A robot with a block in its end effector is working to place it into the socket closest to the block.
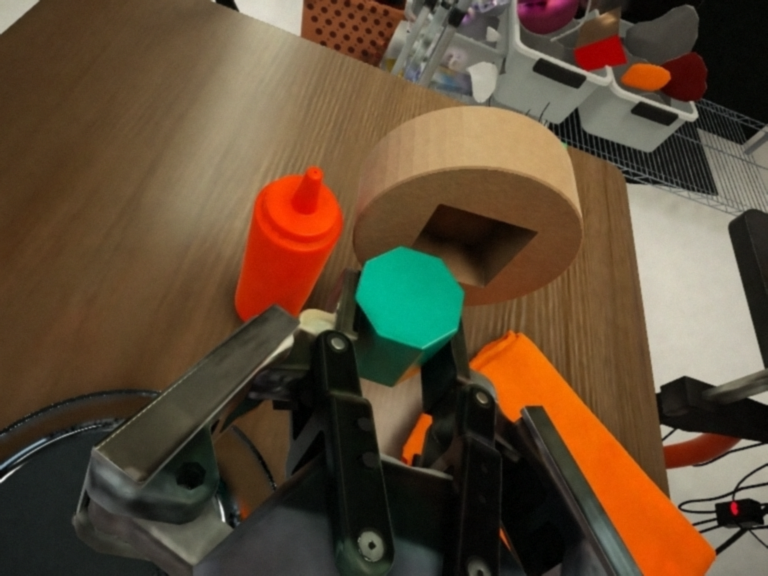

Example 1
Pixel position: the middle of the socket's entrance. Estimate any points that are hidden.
[464, 250]
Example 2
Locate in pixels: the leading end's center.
[405, 278]
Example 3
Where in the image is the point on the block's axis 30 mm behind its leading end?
[392, 346]
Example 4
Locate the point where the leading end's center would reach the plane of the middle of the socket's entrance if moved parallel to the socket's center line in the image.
[407, 247]
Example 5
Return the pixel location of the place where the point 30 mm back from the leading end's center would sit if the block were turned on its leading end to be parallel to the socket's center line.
[401, 347]
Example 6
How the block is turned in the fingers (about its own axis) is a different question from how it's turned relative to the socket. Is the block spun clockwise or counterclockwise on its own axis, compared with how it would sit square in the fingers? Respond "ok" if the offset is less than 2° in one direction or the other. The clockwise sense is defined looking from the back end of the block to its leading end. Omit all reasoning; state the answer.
counterclockwise
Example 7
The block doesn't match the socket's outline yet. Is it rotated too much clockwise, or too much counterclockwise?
It's rotated too much counterclockwise.
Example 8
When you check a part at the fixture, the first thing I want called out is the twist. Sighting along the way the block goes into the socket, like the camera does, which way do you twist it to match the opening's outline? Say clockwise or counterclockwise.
clockwise
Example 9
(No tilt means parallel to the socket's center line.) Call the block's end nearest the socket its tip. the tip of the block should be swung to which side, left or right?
left
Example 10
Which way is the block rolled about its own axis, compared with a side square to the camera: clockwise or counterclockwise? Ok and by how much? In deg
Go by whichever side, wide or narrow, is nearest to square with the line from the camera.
clockwise, 10°
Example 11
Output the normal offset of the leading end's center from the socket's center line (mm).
23.3 mm
